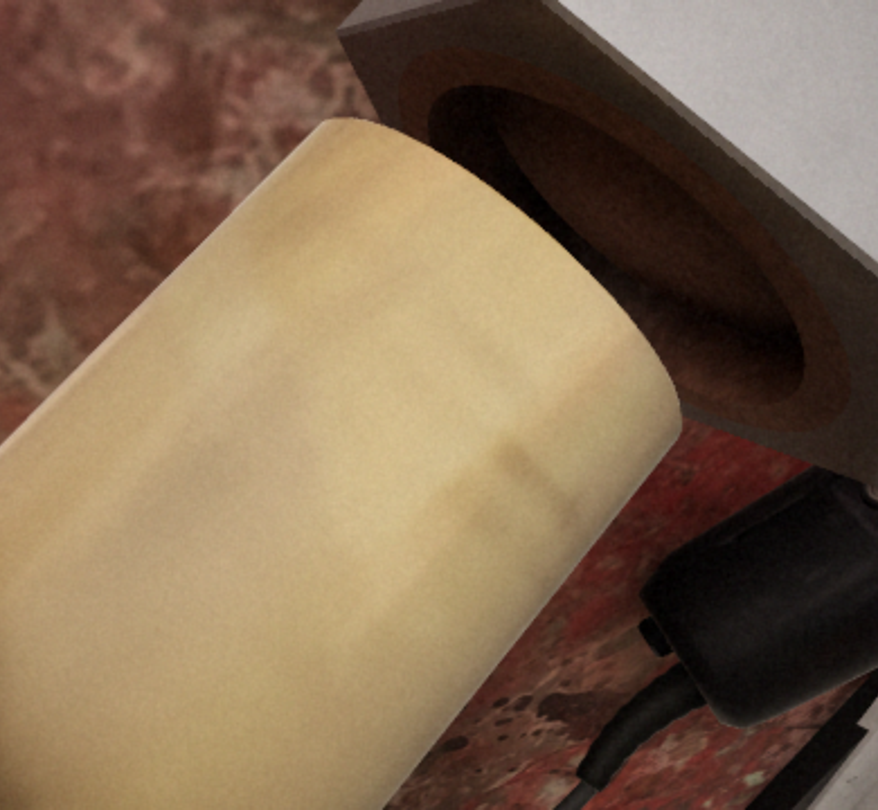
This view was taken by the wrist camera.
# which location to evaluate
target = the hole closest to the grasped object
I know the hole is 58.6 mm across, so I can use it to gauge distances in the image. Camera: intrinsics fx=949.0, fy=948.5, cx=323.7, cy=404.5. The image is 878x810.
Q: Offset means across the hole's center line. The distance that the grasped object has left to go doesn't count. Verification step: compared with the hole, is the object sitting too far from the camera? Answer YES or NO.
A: NO

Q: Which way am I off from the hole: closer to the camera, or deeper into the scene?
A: Closer to the camera.

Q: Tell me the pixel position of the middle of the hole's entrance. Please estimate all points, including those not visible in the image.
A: (598, 256)

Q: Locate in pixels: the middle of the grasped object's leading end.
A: (491, 286)

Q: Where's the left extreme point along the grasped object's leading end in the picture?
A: (319, 138)

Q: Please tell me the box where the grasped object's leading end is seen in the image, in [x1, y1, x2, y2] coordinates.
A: [319, 111, 687, 440]

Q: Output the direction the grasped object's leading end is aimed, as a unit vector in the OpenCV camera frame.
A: [0.67, -0.74, 0.06]

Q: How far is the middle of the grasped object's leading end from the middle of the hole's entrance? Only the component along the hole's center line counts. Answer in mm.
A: 14 mm

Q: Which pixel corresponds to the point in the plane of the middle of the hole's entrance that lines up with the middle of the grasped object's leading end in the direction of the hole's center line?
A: (568, 198)

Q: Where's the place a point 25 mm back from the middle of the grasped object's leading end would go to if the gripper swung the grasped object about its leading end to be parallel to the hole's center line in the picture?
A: (356, 440)
